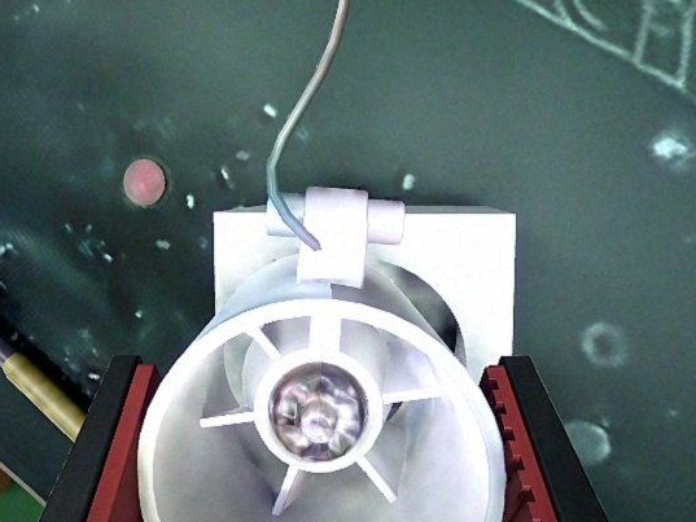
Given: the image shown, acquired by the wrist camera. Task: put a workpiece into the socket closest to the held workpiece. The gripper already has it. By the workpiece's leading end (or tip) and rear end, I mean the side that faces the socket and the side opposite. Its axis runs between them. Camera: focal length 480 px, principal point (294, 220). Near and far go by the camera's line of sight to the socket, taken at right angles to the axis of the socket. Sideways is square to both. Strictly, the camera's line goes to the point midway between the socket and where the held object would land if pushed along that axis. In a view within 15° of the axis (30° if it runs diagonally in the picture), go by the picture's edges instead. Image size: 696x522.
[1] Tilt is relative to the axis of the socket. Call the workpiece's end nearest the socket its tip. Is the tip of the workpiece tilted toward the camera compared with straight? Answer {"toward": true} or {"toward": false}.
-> {"toward": false}

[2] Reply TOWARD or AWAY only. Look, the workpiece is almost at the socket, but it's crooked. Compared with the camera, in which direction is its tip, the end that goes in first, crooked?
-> AWAY

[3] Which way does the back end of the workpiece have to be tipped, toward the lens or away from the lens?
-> Away from the lens

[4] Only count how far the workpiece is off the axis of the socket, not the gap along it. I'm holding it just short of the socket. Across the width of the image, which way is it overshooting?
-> To the left.

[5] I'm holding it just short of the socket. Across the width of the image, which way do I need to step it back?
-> To the right.

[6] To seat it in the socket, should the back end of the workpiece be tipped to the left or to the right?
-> left

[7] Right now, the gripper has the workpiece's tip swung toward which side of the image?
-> Left

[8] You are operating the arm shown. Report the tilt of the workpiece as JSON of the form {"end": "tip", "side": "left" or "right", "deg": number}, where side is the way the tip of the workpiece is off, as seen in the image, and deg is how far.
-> {"end": "tip", "side": "left", "deg": 10}
